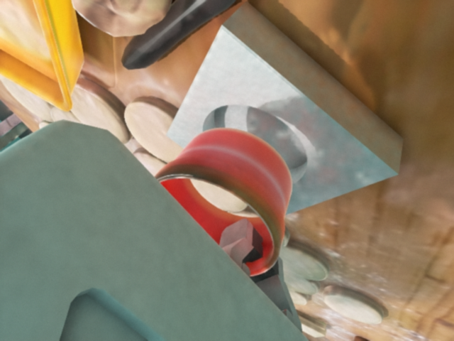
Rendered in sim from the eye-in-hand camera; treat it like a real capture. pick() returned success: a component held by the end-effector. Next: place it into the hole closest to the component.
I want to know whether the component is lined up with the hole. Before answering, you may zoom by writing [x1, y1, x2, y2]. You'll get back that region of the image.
[130, 70, 380, 320]
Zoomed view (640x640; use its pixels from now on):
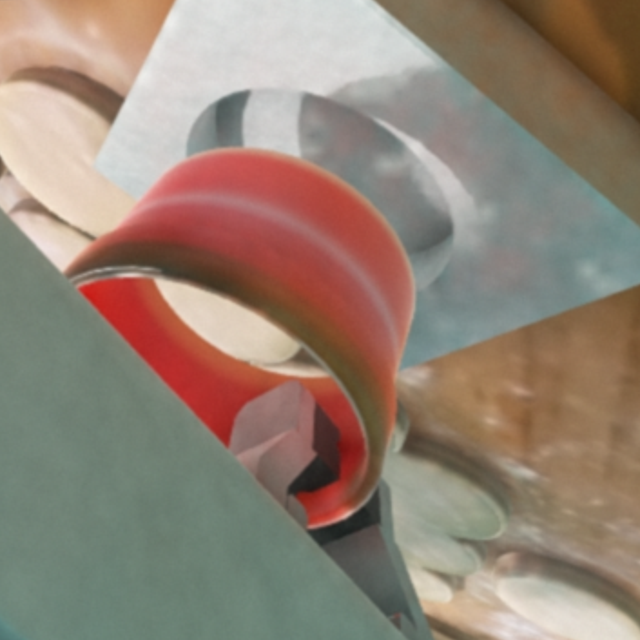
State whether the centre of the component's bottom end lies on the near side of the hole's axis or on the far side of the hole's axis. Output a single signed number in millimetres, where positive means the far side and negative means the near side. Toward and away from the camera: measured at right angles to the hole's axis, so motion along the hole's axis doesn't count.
-1
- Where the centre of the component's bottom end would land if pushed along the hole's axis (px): x=309, y=204
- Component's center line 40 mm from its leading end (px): x=195, y=412
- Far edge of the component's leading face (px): x=224, y=355
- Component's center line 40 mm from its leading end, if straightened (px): x=181, y=429
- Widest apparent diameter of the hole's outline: 289 px
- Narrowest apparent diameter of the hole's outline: 183 px
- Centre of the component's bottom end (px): x=268, y=276
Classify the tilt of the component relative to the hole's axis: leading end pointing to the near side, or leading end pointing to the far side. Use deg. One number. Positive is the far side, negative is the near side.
14
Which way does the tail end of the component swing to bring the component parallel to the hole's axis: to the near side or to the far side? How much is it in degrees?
Far side, 14°
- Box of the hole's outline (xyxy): [185, 88, 453, 301]
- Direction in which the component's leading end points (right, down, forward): [0.36, -0.60, 0.72]
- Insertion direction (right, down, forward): [0.44, -0.72, 0.53]
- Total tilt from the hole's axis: 14°
